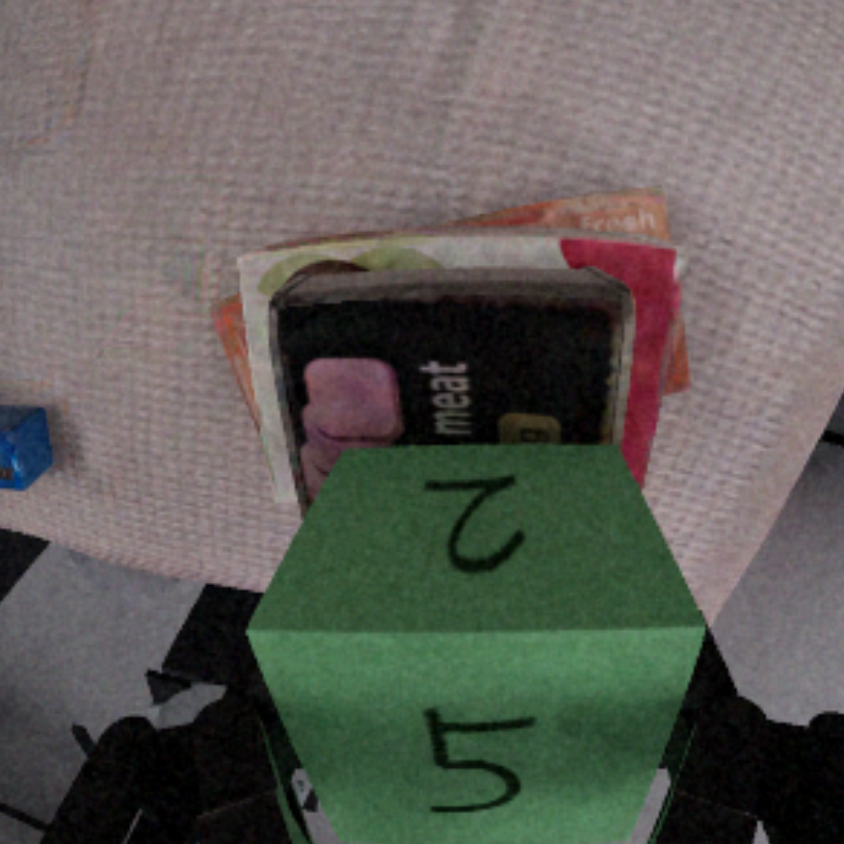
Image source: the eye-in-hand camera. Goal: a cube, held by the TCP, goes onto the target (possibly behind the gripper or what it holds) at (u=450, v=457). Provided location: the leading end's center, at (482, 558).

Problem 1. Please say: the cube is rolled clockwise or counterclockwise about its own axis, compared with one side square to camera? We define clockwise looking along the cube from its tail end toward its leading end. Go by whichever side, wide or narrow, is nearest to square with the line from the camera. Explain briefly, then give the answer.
Across its leading end, its midline runs from (360, 560) to (604, 557)
Square to the camera, that would run from (360, 557) to (603, 560)
So it's rolled about 2° counterclockwise
So: counterclockwise
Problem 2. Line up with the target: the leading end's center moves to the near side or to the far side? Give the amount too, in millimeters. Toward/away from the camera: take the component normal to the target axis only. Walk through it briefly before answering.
Leading end at (482, 558), target at (450, 457)
Gap along the axis ≈ 6.3 mm
Pushed straight on, it lands at (482, 545)
Its miss has a component of 84.8 px to the far side
Scale that way ≈ 3.09 px/mm
Offset = 84.8 / 3.09 = 27.4 mm
So: near side, 27.4 mm
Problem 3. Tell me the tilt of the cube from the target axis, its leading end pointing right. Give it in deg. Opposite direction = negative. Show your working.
Leading end at (482, 558)
50 mm back along its center line: (480, 694)
If it were straight, that would be at (477, 703)
The difference has a component of 2.0 px right
At about 4.76 px/mm, that's 2.0 / 4.76 = 0.4 mm
Its tail end leans asin(0.4 / 50) = 0° that way
So: 0
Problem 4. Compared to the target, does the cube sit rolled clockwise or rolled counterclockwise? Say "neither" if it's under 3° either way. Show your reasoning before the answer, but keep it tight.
Across its leading end, its midline runs from (360, 560) to (604, 557)
Matched to the target, that would run from (360, 559) to (604, 558)
So it's rolled about 1° counterclockwise
So: neither
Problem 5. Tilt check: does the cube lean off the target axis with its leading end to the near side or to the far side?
far side
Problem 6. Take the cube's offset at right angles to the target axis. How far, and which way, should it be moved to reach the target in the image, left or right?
11.0 mm left
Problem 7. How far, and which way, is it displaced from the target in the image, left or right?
11.0 mm right
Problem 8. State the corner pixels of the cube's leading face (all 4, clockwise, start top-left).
(343, 447), (617, 443), (592, 646), (377, 648)
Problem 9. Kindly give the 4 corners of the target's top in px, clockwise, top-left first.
(263, 324), (636, 315), (603, 574), (314, 572)
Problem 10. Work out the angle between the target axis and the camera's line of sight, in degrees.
27°
